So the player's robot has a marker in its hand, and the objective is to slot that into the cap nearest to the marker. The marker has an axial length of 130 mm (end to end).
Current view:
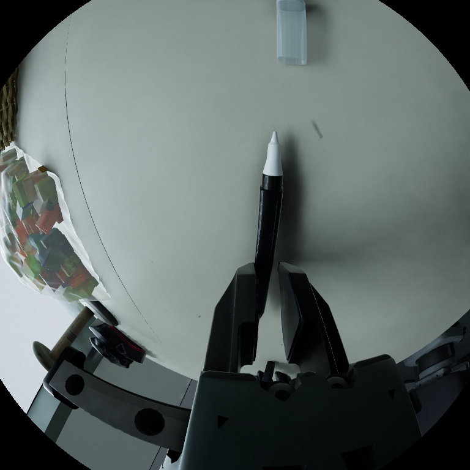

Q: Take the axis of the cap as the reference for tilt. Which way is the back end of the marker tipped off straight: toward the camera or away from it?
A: The back end is tipped toward the camera.
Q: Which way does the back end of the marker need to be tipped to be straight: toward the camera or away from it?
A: The back end needs to be tipped away from the camera.
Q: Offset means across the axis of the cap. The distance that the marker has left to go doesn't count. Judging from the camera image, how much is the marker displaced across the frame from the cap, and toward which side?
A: 5.1 mm toward the left
